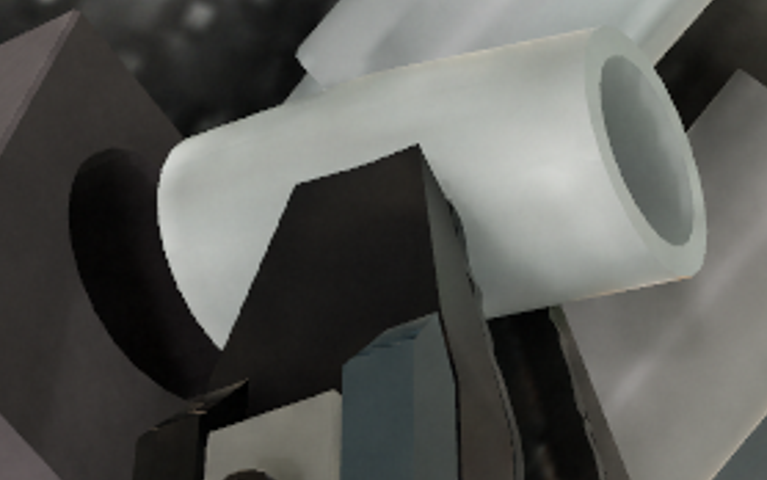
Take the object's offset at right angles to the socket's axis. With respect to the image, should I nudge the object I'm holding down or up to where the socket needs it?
up
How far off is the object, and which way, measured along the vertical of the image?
0.6 mm toward the bottom
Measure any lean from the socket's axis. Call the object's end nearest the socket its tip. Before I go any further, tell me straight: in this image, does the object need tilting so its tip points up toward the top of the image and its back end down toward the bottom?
No
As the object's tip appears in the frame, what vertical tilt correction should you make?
Tip tilted down
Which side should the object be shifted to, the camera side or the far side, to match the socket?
The camera side, 1.8 mm.
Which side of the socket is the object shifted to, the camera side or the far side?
The far side, 1.8 mm.
